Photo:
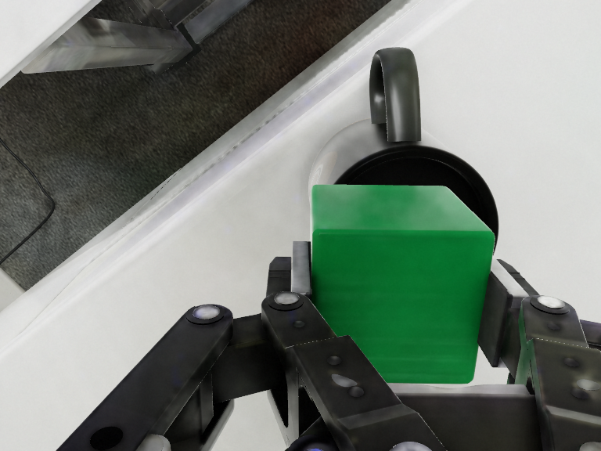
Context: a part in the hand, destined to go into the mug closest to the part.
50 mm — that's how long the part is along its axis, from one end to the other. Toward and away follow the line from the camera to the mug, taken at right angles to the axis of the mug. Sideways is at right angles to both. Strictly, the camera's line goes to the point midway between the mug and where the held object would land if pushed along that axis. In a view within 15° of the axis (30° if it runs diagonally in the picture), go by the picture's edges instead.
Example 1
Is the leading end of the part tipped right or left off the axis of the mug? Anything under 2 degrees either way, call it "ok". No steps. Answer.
ok
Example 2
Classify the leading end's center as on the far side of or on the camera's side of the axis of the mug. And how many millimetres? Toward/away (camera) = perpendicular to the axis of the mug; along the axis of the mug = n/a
Camera's side, 22.4 mm
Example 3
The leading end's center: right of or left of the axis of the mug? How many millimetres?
Left, 13.7 mm
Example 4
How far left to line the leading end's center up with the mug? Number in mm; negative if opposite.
-13.7
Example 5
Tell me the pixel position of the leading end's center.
[375, 247]
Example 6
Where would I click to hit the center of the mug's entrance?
[407, 238]
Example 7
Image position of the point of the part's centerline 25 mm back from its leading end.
[385, 276]
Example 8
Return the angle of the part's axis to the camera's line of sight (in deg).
23.7 degrees
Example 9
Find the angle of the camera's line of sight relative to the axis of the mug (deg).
24.2 degrees
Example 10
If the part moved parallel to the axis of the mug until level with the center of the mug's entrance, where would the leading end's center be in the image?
[361, 211]
